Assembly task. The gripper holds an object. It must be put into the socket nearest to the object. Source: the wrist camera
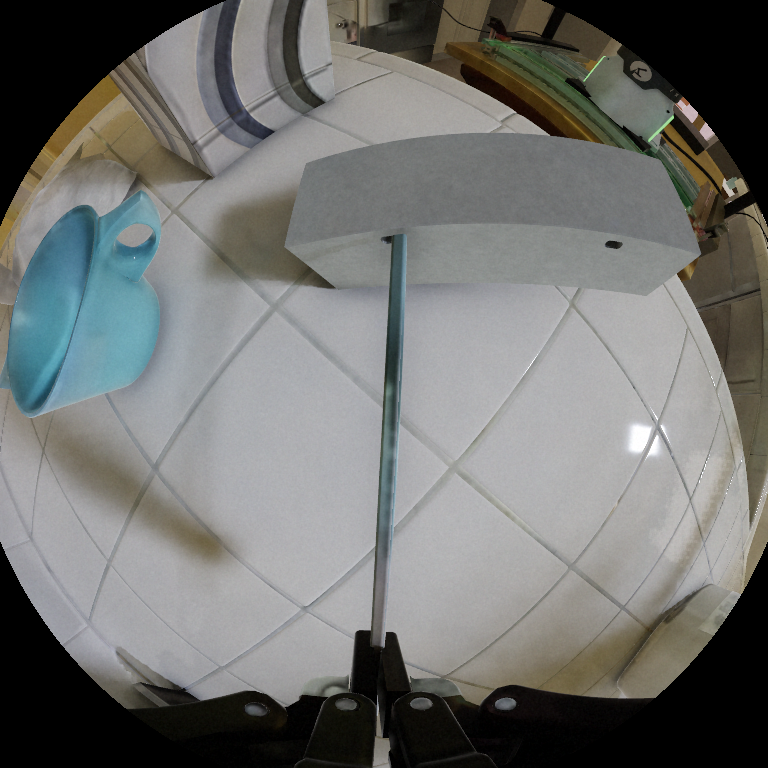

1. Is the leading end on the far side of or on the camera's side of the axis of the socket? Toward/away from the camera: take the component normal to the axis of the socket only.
camera's side
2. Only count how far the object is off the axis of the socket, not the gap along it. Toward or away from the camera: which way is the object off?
Toward the camera
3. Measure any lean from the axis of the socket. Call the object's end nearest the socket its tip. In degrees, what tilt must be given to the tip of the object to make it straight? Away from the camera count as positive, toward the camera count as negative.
-3°
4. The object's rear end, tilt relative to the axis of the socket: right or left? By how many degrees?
0°
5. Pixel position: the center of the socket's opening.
(390, 239)
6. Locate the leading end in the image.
(399, 236)
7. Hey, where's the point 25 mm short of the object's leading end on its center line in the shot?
(396, 313)
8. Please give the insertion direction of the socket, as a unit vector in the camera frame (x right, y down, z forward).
[0.06, -1.00, 0.06]
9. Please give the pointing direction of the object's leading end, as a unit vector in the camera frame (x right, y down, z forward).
[0.05, -0.99, 0.12]
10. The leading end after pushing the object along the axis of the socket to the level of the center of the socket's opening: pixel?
(399, 231)
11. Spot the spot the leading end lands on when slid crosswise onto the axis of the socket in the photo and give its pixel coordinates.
(390, 244)
